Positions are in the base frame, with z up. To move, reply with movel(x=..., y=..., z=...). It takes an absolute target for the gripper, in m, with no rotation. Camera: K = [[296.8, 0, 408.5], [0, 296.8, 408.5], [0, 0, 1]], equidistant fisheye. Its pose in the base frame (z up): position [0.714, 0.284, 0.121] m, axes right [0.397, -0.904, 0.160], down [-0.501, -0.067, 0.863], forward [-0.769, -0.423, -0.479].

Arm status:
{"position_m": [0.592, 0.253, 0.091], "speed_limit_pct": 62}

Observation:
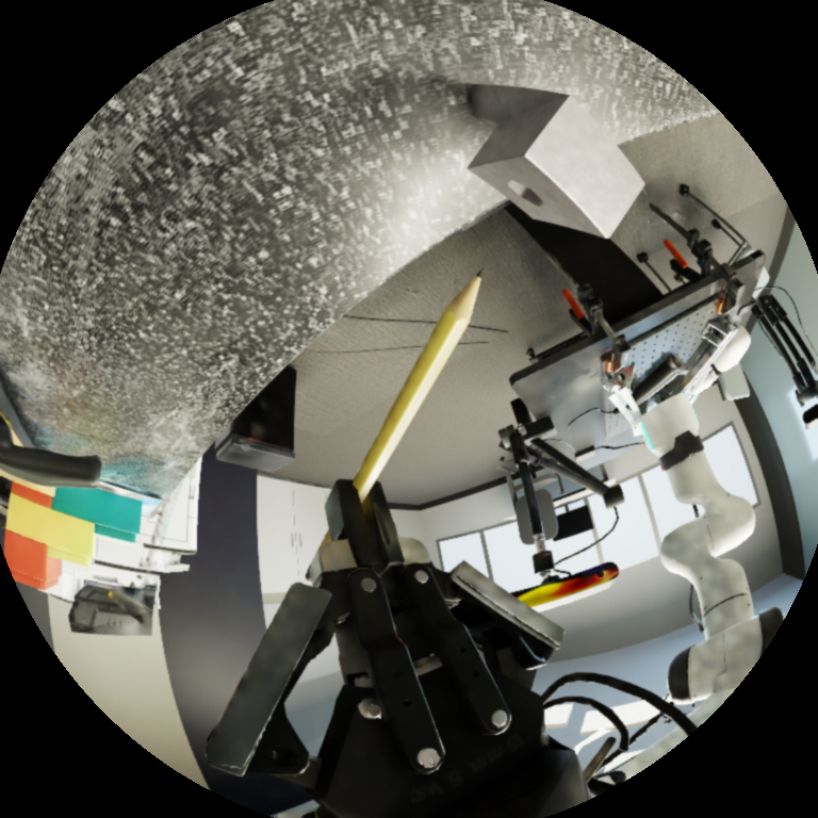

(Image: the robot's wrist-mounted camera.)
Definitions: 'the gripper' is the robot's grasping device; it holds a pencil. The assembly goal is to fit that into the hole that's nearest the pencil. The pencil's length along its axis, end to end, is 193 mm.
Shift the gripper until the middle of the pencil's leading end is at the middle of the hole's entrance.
movel(x=0.615, y=0.250, z=0.083)
